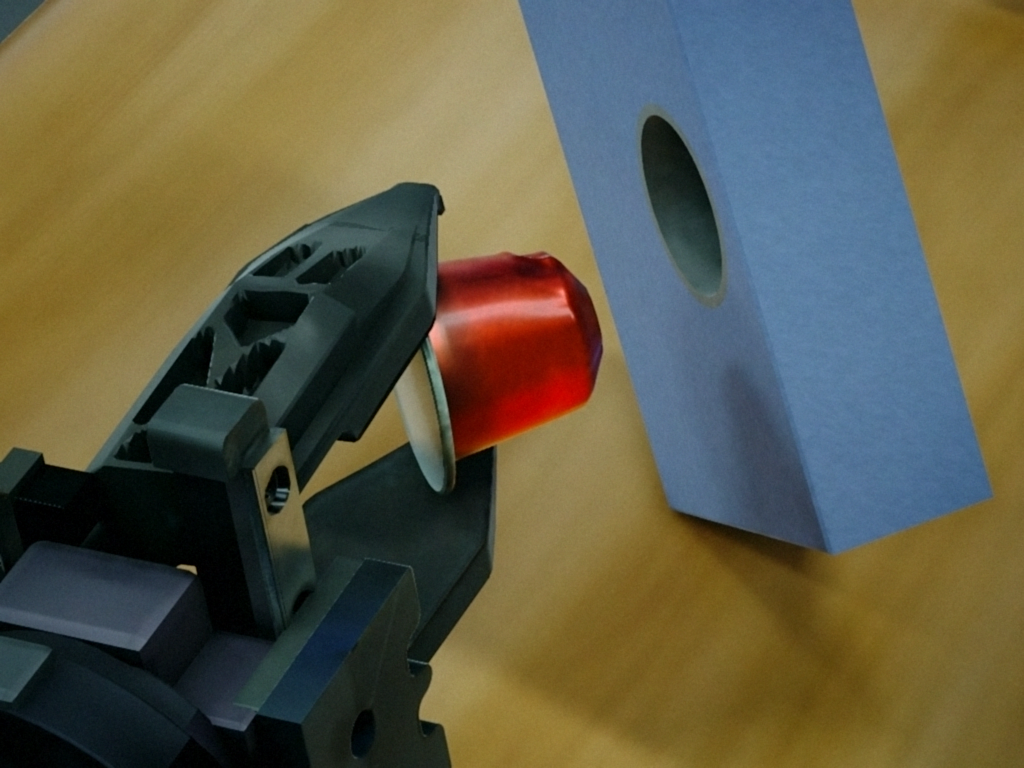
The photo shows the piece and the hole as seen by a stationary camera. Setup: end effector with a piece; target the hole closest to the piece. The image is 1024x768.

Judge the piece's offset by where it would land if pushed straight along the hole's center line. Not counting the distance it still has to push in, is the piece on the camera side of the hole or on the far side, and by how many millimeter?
On the camera side, 5 mm.
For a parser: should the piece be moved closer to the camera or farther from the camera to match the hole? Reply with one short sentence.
It should be moved farther from the camera.
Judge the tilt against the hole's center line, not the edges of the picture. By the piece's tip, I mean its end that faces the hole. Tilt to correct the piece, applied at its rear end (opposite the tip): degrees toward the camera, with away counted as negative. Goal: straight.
4°
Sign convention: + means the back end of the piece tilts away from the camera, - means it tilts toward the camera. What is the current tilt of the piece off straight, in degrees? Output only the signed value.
+4
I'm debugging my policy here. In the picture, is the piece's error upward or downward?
Downward
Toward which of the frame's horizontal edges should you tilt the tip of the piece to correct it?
Toward the top edge
